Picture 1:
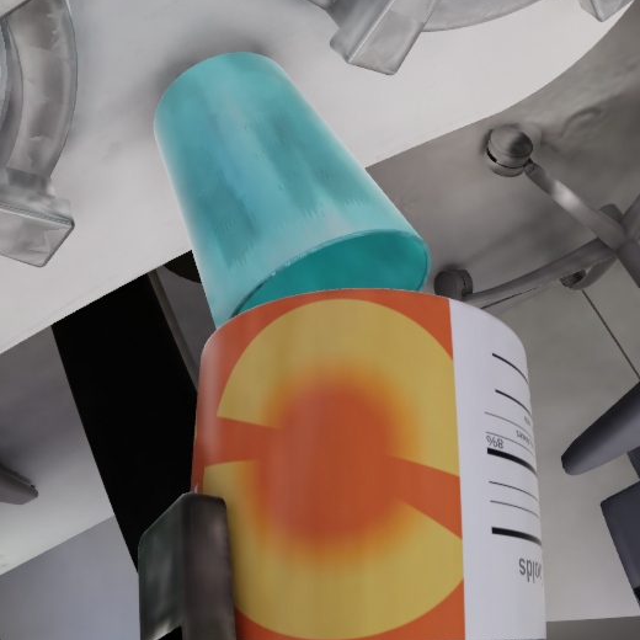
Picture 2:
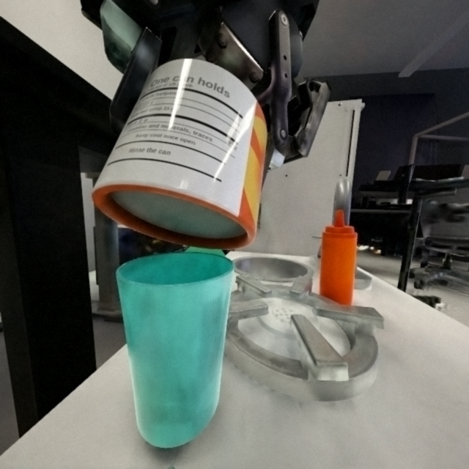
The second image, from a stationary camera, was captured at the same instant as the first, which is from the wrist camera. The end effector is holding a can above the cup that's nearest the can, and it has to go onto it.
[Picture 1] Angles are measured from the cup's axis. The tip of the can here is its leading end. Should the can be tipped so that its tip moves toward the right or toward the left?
Its tip should move toward the left.
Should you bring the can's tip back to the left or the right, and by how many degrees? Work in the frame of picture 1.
The left, 25.1°
